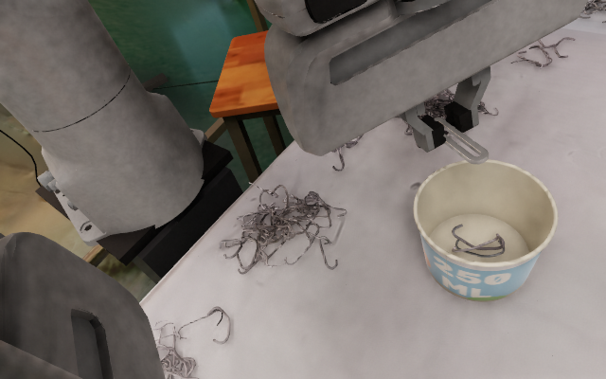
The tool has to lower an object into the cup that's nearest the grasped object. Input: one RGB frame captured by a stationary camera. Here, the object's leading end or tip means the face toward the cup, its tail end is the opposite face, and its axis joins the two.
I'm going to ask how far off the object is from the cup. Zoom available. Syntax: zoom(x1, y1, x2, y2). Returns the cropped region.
zoom(316, 60, 606, 350)
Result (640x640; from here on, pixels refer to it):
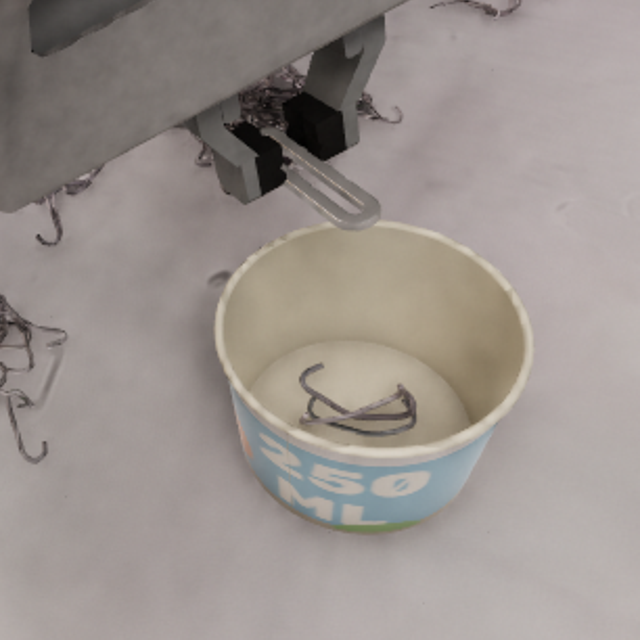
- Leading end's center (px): [307, 180]
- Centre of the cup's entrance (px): [366, 324]
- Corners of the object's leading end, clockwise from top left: [235, 149], [271, 130], [391, 216], [349, 239]
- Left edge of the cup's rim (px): [223, 312]
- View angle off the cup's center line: 37°
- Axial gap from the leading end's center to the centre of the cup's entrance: 42 mm
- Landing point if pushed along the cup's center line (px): [304, 266]

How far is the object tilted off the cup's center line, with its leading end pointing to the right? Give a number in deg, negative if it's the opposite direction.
7

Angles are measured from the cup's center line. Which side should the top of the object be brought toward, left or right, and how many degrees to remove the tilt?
Right, 7°

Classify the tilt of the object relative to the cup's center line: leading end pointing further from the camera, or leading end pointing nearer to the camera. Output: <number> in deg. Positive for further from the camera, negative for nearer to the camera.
-4

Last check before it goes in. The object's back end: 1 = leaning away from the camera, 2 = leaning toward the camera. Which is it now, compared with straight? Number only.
1

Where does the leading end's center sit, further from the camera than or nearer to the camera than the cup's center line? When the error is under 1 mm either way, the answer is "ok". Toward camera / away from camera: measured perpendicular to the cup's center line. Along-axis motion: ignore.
Further

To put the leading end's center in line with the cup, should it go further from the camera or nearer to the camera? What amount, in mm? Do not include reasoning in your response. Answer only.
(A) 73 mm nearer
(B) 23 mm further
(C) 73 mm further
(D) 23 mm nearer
D

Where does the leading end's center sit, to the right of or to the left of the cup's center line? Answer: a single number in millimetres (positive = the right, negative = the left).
-21

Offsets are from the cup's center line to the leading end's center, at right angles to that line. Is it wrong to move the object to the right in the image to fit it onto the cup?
No
